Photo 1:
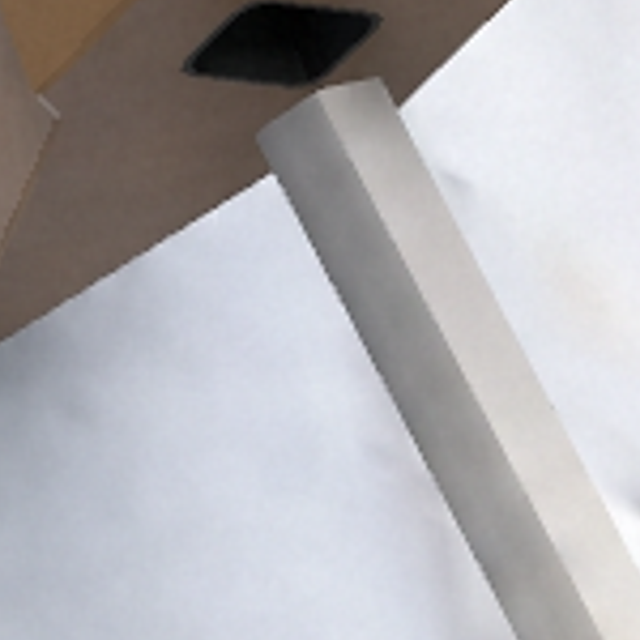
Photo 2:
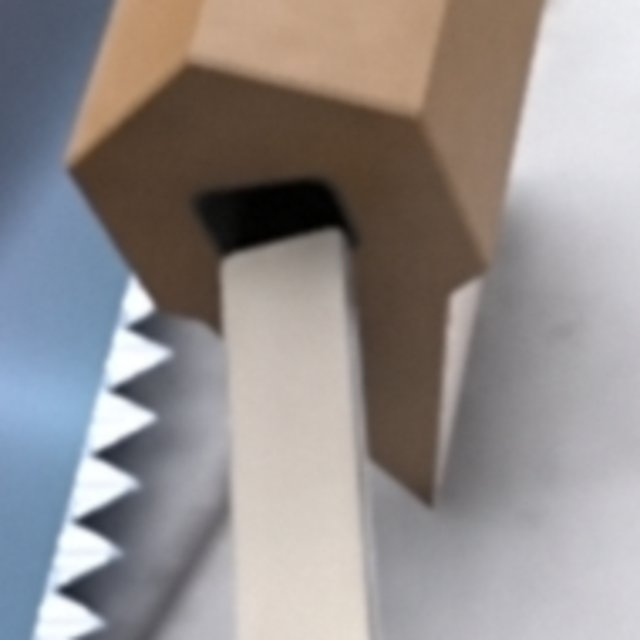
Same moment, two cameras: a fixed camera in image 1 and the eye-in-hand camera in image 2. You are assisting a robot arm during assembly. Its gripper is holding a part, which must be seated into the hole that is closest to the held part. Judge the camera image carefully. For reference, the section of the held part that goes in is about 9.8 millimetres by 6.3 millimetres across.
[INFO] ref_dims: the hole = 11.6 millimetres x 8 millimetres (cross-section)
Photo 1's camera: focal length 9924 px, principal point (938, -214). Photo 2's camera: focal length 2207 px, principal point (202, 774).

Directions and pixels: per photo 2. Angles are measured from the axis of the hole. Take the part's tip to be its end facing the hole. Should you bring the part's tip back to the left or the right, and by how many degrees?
The right, 14°
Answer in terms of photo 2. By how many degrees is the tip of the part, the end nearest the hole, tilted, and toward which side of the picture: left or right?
14° to the left
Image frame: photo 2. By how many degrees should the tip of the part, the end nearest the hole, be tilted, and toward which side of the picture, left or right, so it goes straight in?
14° to the right
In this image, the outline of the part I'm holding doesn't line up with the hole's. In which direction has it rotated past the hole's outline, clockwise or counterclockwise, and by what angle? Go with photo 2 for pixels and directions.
Clockwise, 11°.
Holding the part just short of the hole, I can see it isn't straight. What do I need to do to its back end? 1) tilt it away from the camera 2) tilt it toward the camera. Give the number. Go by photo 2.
1
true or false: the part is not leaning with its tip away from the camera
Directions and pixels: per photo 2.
false
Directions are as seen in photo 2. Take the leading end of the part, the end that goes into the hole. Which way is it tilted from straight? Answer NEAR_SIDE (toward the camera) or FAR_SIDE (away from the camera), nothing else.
FAR_SIDE
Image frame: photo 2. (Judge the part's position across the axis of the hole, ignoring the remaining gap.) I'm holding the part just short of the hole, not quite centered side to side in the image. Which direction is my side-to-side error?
Rightward.
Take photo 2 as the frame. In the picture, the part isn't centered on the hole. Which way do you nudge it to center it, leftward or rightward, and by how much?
Leftward, 1.7 mm
